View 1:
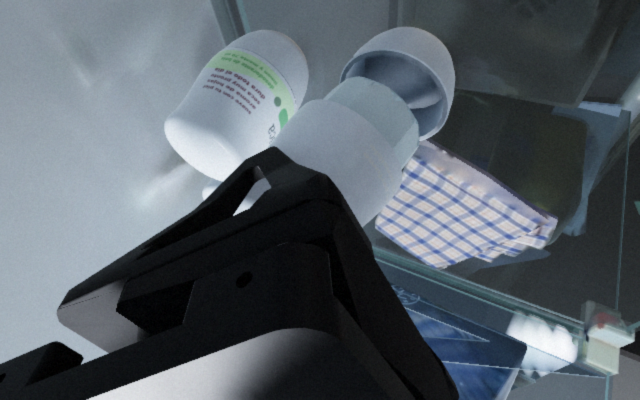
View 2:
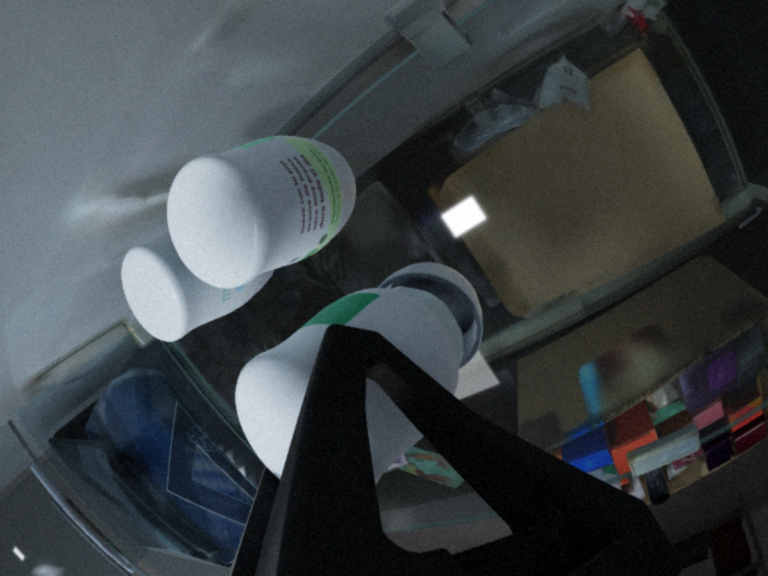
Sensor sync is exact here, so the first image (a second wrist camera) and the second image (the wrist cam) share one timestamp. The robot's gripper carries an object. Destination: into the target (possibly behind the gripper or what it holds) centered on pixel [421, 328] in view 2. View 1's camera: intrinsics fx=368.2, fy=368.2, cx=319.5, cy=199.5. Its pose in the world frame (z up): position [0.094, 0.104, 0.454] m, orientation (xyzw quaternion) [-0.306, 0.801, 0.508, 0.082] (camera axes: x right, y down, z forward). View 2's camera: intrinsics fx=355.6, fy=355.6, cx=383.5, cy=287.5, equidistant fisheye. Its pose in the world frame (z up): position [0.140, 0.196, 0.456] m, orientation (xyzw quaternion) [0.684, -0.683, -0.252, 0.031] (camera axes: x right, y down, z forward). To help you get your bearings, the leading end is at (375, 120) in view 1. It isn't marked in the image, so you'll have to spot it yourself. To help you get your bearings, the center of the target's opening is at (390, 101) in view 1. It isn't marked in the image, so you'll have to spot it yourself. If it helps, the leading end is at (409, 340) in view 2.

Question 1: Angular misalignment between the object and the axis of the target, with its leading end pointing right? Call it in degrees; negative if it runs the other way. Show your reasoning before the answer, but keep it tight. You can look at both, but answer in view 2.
Leading end at (409, 340)
10 mm back along its center line: (399, 349)
If it were straight, that would be at (403, 353)
The difference has a component of 5.4 px left
At about 2.59 px/mm, that's 5.4 / 2.59 = 2.1 mm
Its back end leans asin(2.1 / 10) = 12° that way, so its leading end points right
=> +12
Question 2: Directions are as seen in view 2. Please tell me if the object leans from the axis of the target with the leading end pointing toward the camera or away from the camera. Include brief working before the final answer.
Leading end at (409, 340)
10 mm back along its center line: (399, 349)
If it were straight, that would be at (403, 353)
The difference has a component of 1.5 px toward the camera
At about 2.08 px/mm, that's 1.5 / 2.08 = 0.7 mm
Its back end leans asin(0.7 / 10) = 4° that way, so its leading end points away from the camera
=> Away
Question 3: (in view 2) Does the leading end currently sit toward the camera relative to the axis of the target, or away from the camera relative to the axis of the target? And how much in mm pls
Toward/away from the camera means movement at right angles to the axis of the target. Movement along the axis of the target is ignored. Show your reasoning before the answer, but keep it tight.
View 2: leading end at (409, 340), target at (421, 328)
View 1: leading end at (375, 120), target at (390, 101)
Let g be the gap along the axis, d the offset away from view 2's camera, and s the offset to the right in view 2
s ≈ -2.6 mm
In view 2 it looks 6.5 mm out along the axis: 0.53 g + 0.85 d + 0.01 s = 6.5
In view 1 it looks -1.9 mm across the axis (right is positive): 0.81 d + 0.59 s = -1.9
Solving: g = 13.0 mm, d = -0.5 mm
=> Toward, 0.5 mm
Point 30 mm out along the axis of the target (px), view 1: (366, 145)
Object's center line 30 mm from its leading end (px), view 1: (336, 164)
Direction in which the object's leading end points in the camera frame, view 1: [0.62, -0.71, 0.34]
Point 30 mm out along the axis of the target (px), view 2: (404, 367)
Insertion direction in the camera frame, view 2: [0.30, -0.39, 0.87]
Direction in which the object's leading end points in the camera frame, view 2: [0.46, -0.23, 0.86]
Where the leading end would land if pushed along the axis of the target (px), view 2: (416, 325)
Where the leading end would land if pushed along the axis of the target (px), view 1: (385, 101)
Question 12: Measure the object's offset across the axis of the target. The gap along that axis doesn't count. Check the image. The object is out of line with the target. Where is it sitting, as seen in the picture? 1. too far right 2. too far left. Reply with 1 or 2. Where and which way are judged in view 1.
2
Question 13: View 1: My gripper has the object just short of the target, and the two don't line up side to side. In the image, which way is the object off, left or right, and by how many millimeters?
Left, 1.9 mm
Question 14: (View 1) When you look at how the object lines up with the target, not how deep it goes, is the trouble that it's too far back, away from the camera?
Yes
